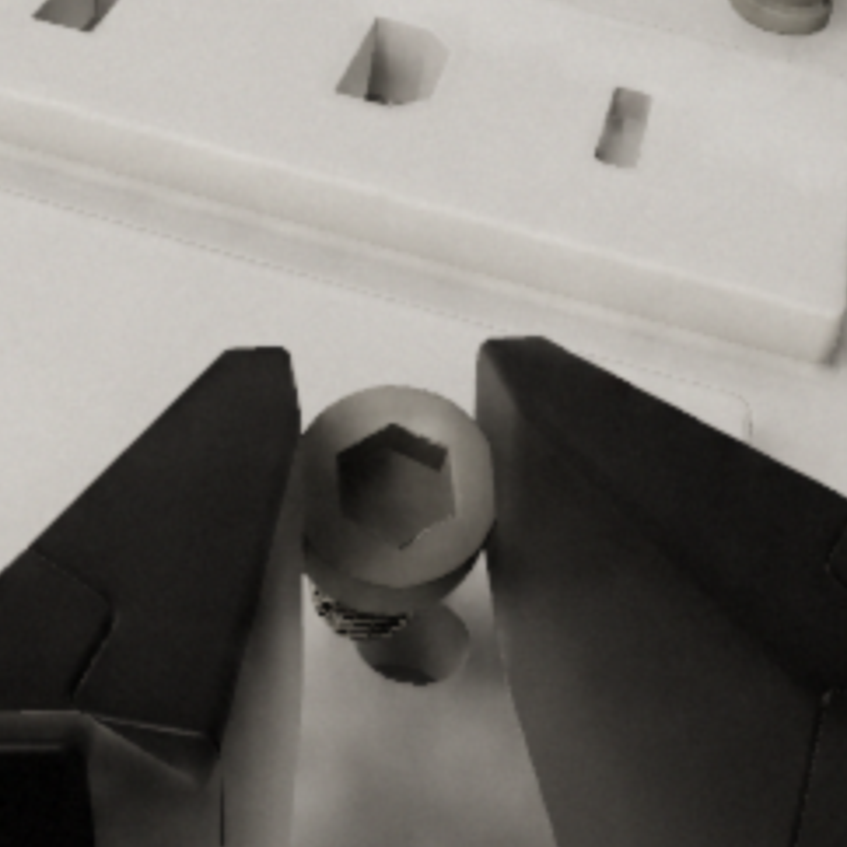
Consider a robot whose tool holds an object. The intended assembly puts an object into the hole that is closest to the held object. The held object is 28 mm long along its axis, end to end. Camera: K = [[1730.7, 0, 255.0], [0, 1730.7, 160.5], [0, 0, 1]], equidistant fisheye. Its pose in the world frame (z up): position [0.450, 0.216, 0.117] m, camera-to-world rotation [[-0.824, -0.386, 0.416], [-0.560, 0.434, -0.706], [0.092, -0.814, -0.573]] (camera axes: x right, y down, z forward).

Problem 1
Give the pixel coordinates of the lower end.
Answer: (363, 587)

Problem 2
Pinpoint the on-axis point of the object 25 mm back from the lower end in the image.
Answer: (391, 498)

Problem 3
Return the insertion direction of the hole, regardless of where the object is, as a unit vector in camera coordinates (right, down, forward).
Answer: [-0.09, 0.81, 0.57]

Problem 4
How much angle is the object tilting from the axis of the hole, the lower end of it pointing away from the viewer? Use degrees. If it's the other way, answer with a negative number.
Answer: 28

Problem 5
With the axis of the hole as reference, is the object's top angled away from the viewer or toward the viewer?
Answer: toward

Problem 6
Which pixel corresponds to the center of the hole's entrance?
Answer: (412, 637)

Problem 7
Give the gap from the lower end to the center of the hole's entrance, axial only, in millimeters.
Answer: 4.9 mm

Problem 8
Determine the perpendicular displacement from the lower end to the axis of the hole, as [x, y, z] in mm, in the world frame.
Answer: [-4.0, -2.0, 0.0]

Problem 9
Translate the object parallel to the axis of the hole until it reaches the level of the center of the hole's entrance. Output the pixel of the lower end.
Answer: (355, 628)

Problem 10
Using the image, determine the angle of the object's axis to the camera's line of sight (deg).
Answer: 13 deg

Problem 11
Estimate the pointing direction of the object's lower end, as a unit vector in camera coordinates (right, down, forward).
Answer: [-0.01, 0.45, 0.89]

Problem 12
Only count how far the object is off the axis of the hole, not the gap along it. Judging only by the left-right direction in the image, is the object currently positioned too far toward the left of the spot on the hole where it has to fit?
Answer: Yes

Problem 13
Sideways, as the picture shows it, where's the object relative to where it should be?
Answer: Too far left

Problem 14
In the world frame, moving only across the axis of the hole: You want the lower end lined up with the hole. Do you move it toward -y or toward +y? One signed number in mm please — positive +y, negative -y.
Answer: -2.0

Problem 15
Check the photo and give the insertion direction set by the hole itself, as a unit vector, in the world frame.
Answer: [0.00, 0.00, -1.00]

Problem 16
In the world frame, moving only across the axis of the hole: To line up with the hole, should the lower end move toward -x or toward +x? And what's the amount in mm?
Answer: -x, 4.0 mm
